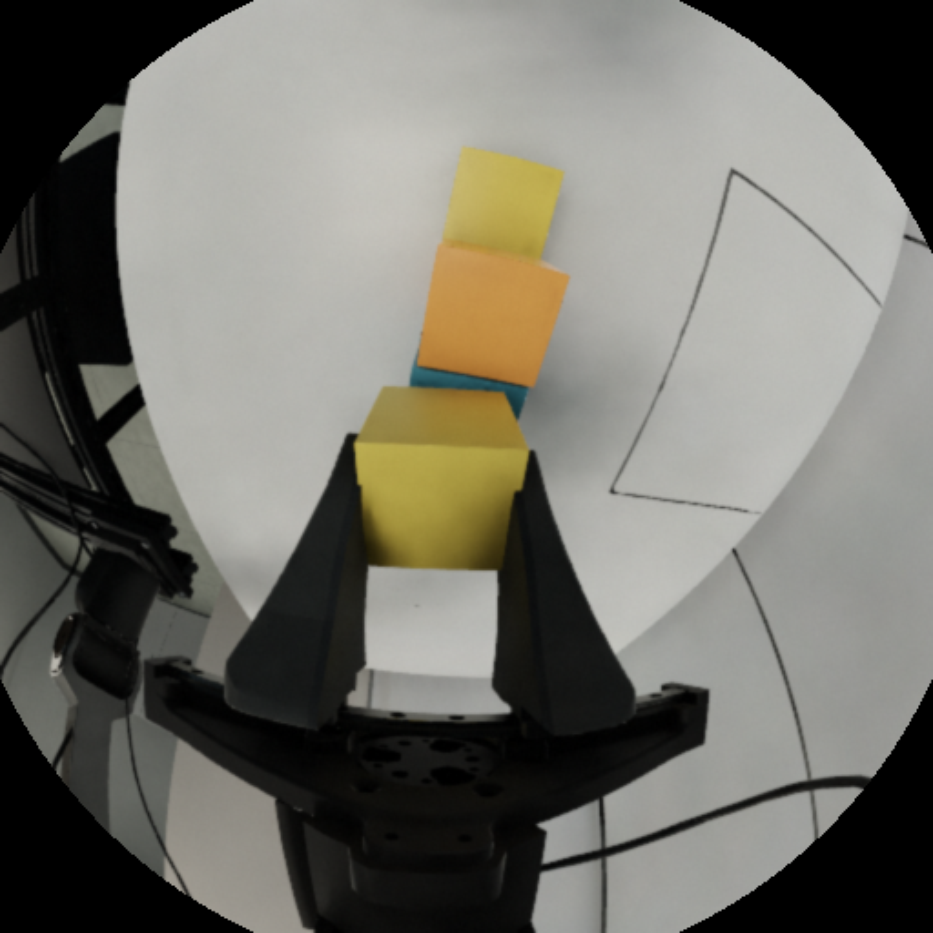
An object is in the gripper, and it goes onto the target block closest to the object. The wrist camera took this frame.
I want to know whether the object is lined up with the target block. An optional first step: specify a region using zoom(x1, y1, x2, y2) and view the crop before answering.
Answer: zoom(270, 330, 600, 660)
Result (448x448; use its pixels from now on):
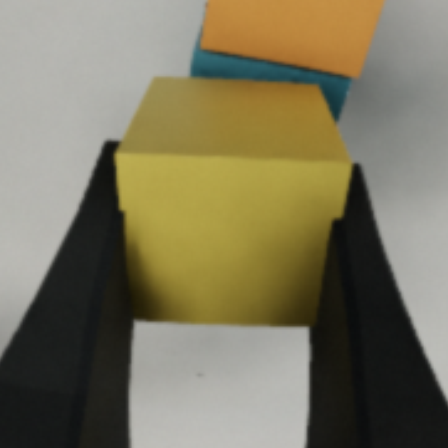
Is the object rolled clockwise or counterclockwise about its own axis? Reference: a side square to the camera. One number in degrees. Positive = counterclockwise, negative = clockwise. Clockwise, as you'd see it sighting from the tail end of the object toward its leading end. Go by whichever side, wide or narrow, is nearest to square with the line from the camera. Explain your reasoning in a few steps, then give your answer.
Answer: Across its leading end, its midline runs from [154, 150] to [308, 157]
Square to the camera, that would run from [154, 151] to [309, 156]
So it's rolled about 1° clockwise
Answer: -1
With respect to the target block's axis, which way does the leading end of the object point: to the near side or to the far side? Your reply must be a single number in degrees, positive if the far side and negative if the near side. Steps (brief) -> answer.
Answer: If it were straight, the object would be seen about 36° from end-on
It's seen about 27° from end-on
Its tail end leans 36 - 27 = 9° to the near side, so its leading end points to the far side
Answer: 9
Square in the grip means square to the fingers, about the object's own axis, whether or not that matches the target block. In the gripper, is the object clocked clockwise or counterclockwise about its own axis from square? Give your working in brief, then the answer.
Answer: Across its leading end, its midline runs from [154, 150] to [308, 157]
Square in the fingers, that would run from [154, 148] to [308, 159]
So it's rolled about 2° counterclockwise
Answer: Counterclockwise
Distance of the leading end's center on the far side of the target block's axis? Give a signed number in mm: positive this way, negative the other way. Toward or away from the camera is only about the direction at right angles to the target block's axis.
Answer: 2.1
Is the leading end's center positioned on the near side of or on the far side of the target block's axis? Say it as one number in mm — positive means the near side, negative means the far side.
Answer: -2.1
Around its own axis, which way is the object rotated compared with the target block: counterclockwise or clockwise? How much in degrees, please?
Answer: 7° counterclockwise
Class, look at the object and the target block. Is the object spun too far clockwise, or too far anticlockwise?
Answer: anticlockwise
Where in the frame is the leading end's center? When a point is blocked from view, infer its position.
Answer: [232, 153]
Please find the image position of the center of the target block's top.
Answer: [258, 131]
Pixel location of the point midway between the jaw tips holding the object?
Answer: [233, 165]
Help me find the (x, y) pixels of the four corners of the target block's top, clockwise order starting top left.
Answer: [192, 49], [353, 80], [311, 199], [175, 178]
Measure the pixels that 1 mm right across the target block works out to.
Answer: 3.8
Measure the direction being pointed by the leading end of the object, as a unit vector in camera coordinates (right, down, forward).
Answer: [-0.05, -0.52, 0.85]
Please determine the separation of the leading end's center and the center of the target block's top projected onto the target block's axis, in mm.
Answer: 7.5
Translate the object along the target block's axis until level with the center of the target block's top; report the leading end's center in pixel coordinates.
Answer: [233, 137]
